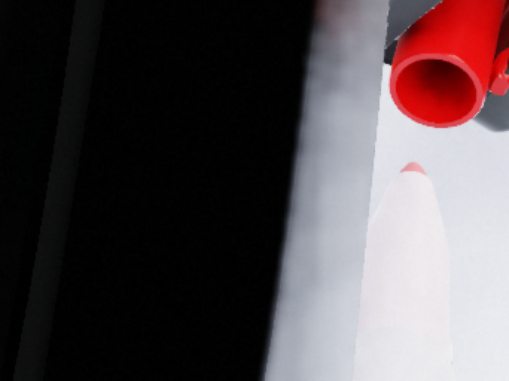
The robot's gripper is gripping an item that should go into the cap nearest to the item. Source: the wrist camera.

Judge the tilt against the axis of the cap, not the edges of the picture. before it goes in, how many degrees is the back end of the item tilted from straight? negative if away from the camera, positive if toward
+12°
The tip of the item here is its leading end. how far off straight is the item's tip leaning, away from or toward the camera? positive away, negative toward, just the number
+12°
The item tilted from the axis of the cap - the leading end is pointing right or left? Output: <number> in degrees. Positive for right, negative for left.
-4
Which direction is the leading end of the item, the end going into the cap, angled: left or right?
left
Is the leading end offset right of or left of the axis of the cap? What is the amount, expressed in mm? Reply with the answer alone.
Left, 0.4 mm
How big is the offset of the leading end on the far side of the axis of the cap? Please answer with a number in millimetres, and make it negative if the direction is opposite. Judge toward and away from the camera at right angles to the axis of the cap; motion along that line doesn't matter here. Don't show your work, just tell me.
-1.7
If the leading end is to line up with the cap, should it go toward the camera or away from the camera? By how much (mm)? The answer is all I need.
Away, 1.7 mm
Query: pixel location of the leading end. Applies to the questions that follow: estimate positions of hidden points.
(414, 167)
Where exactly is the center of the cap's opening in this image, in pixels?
(435, 91)
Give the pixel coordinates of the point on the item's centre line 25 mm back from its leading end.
(398, 319)
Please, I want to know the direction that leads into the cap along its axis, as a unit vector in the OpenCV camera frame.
[0.18, -0.54, 0.83]
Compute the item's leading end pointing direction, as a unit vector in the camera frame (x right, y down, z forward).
[0.07, -0.37, 0.93]
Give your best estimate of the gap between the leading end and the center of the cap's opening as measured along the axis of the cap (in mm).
14.2 mm
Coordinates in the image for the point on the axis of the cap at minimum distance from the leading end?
(414, 180)
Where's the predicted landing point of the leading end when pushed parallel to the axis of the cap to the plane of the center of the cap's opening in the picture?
(435, 78)
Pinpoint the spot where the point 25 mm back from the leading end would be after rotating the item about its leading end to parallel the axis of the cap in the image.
(367, 361)
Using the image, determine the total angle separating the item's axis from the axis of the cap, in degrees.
13°
